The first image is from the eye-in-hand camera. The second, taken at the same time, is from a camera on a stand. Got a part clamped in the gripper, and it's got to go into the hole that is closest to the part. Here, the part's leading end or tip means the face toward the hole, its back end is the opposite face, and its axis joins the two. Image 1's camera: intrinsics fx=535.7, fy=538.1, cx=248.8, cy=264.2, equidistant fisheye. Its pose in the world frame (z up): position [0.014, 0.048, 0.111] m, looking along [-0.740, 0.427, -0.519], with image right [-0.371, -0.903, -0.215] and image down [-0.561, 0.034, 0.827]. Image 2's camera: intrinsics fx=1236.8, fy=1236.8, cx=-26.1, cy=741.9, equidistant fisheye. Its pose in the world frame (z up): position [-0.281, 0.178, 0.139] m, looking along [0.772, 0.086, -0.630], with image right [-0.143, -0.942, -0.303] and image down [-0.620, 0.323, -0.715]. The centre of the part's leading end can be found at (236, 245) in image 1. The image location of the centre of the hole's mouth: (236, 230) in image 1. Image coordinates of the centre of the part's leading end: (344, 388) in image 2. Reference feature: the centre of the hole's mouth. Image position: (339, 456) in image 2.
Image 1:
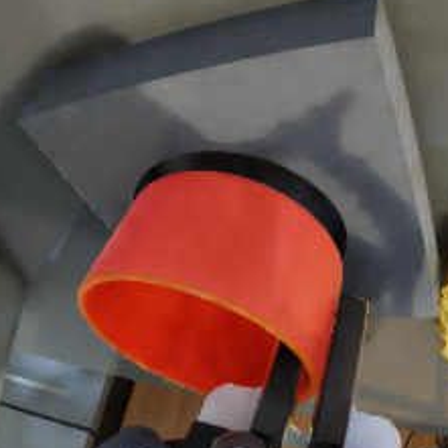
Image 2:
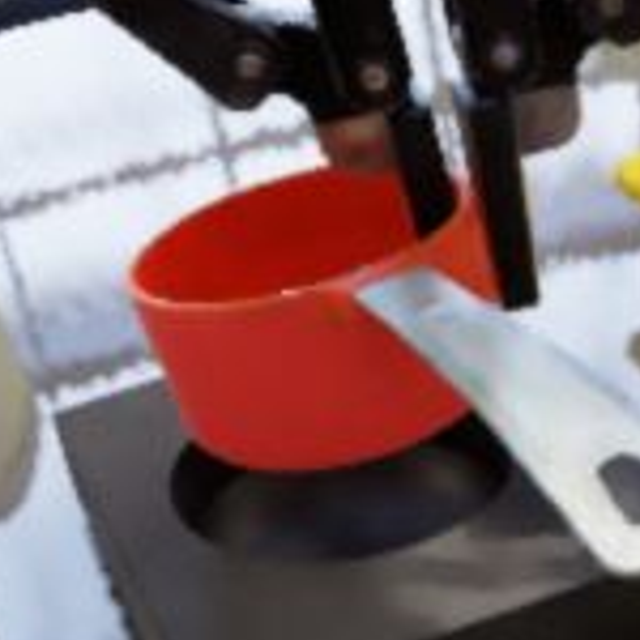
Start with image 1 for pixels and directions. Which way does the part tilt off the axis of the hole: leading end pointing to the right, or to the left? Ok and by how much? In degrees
6° right

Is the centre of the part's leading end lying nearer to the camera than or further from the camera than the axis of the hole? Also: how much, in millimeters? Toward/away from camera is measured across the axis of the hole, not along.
7.6 mm nearer

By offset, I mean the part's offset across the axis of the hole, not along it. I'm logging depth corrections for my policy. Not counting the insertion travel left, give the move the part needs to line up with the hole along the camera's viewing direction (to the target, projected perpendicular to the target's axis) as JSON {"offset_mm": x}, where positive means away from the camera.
{"offset_mm": 7.6}

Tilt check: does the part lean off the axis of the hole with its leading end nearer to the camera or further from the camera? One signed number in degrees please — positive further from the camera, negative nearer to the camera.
0
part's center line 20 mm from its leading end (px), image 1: (210, 307)
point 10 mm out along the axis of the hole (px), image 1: (228, 258)
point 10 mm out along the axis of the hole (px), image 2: (331, 409)
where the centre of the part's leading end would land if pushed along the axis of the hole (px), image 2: (352, 435)
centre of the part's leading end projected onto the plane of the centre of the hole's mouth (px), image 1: (244, 216)
